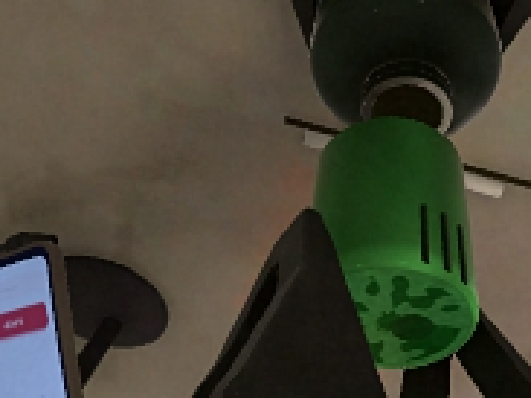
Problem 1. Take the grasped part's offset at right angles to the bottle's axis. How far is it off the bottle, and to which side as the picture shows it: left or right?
4.5 mm to the left

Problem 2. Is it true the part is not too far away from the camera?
Yes
